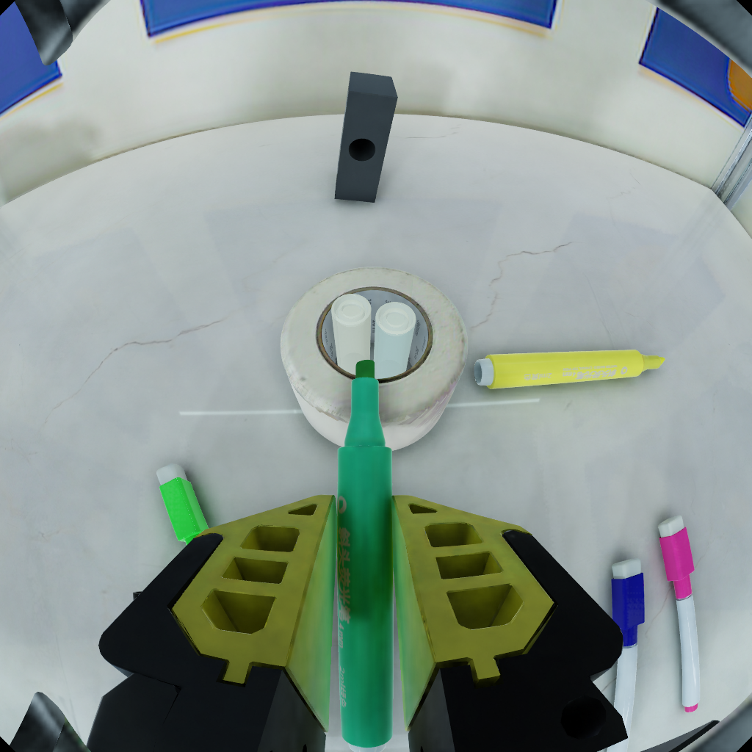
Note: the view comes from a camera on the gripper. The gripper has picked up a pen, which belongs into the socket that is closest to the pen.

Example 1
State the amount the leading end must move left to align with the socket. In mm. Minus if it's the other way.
-0.1

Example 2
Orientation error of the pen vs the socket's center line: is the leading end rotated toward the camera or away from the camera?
toward

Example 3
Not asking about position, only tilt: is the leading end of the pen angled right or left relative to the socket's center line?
right

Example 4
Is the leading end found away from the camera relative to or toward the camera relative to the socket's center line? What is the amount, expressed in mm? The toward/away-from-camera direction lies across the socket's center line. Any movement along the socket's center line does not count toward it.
11.1 mm toward

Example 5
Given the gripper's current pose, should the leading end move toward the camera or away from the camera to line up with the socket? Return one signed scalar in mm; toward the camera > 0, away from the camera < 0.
-11.1

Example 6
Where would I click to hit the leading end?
[365, 359]

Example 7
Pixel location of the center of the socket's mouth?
[362, 149]

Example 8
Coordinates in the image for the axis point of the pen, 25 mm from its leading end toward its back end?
[365, 444]

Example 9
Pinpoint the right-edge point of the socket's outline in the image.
[375, 149]

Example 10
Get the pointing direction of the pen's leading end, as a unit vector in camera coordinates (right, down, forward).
[0.00, -0.95, 0.30]

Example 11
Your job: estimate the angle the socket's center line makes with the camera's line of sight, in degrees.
26

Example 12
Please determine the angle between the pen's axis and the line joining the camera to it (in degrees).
70

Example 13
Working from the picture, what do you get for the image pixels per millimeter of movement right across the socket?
1.6

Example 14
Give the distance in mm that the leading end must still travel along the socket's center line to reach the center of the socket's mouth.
157.1 mm

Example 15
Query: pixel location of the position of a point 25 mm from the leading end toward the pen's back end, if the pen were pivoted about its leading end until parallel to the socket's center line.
[367, 440]

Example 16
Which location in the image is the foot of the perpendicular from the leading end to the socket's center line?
[366, 377]

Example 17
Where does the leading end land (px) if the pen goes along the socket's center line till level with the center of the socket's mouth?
[361, 134]

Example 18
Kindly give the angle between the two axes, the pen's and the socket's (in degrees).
10
